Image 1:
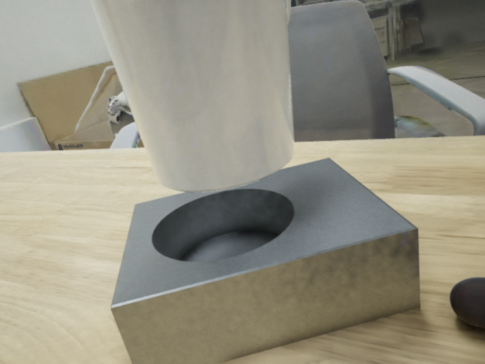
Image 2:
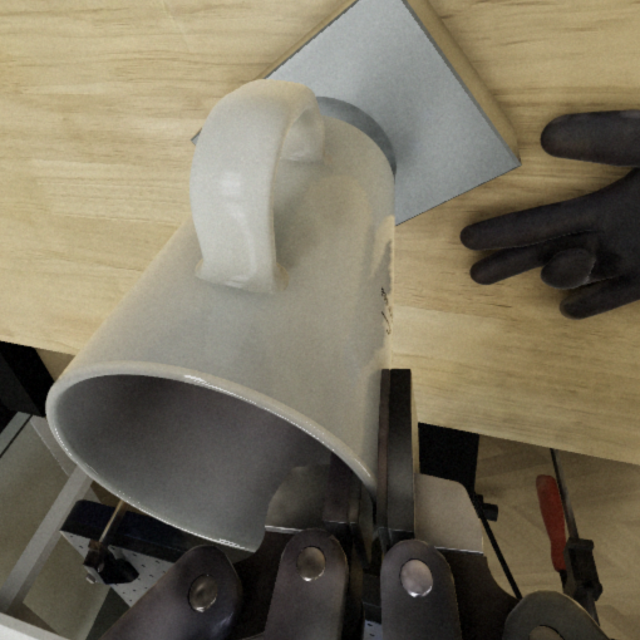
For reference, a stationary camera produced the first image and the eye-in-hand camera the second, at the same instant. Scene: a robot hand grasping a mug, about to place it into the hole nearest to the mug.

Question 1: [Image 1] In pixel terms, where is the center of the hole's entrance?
[222, 219]
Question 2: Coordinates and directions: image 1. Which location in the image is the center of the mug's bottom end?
[225, 163]
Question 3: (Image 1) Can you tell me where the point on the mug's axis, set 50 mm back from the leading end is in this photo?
[203, 59]
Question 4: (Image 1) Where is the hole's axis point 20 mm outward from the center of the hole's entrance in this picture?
[214, 183]
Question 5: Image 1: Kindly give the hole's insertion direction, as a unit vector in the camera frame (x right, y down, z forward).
[0.19, 0.91, 0.37]
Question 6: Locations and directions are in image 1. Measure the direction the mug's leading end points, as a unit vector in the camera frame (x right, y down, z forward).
[0.18, 0.90, 0.40]
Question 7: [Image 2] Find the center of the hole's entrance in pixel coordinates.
[321, 165]
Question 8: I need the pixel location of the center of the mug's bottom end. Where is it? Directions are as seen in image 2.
[316, 183]
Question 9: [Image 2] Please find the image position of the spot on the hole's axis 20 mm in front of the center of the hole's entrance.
[312, 187]
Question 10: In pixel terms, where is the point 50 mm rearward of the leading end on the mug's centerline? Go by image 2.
[287, 259]
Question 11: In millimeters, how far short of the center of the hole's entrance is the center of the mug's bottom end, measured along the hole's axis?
28 mm
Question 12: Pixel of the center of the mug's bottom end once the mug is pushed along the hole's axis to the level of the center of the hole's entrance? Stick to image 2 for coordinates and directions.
[329, 152]
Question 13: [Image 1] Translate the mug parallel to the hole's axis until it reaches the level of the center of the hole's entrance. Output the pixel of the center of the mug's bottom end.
[236, 212]
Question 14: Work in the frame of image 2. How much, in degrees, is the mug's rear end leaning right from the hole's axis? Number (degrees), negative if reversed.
+2
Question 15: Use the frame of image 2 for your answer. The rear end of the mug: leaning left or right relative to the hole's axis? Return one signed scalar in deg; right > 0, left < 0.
+2
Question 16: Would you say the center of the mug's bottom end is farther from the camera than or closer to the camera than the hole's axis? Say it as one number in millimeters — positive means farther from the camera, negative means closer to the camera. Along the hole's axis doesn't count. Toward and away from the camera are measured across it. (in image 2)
-9
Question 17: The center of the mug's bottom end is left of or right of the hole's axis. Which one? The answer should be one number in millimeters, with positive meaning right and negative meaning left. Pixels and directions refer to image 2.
+1
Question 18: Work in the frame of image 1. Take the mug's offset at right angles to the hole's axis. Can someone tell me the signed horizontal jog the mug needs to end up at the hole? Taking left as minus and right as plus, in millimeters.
-8 mm
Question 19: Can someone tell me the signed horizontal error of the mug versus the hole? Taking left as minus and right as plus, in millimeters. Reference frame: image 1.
+8 mm
